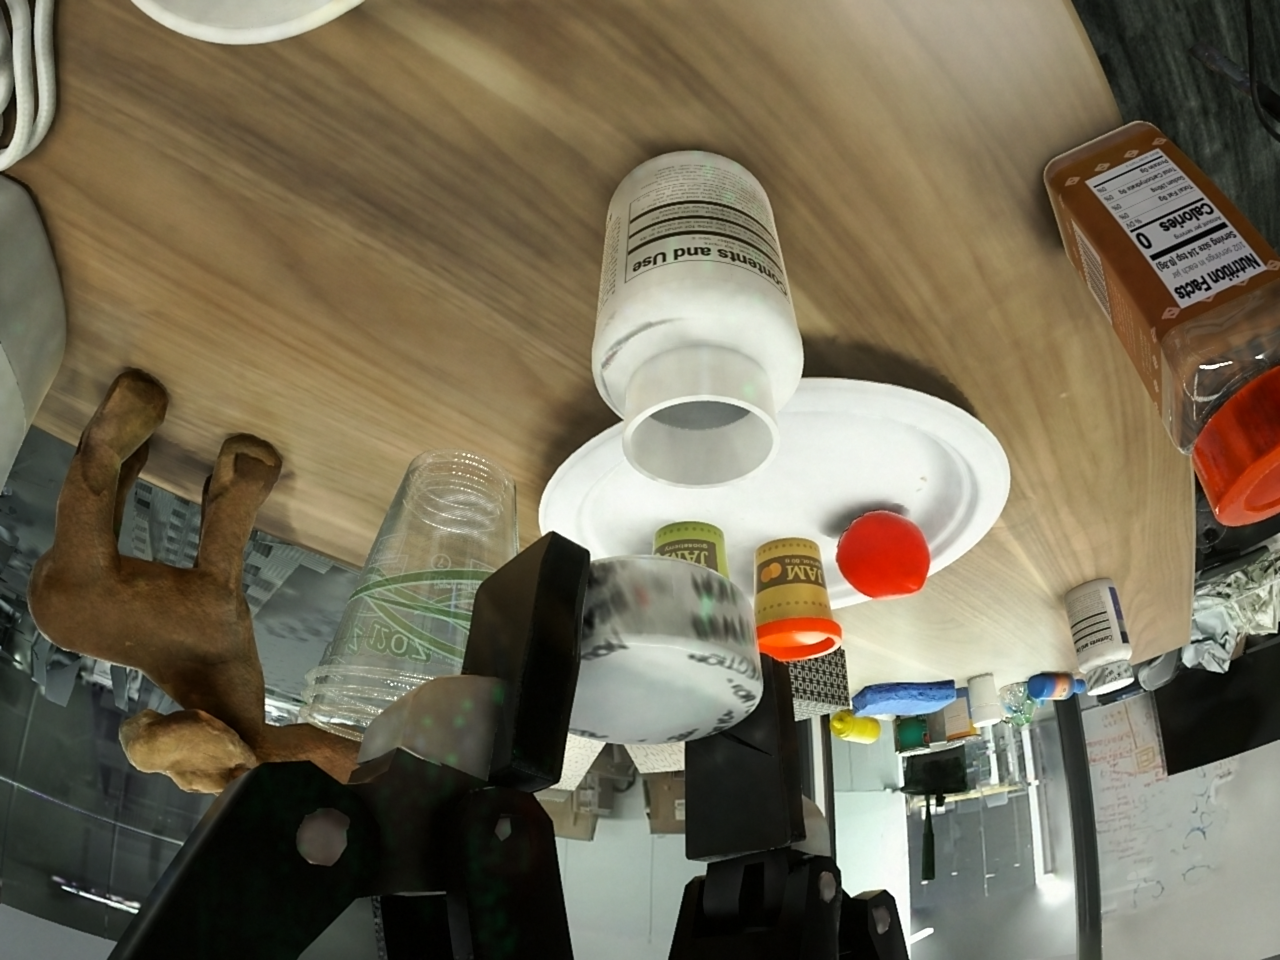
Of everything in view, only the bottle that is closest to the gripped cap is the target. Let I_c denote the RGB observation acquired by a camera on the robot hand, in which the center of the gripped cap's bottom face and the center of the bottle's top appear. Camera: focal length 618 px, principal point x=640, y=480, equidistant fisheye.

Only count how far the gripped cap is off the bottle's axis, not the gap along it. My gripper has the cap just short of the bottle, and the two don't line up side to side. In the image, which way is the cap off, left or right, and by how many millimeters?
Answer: Left, 11.1 mm

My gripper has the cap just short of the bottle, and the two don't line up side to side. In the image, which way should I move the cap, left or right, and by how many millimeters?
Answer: Right, 11.1 mm

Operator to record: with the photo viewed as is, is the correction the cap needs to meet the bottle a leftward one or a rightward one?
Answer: Rightward

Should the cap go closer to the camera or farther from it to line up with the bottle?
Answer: Closer

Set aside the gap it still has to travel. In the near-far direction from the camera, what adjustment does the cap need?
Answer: Move it nearer the camera.

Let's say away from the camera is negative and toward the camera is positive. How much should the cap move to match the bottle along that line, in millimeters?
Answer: +3.2 mm

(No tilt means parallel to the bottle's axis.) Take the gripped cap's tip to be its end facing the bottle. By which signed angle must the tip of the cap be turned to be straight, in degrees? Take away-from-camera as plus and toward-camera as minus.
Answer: -12.6°

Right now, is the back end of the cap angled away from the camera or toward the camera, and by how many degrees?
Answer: Toward the camera, 12.6 degrees
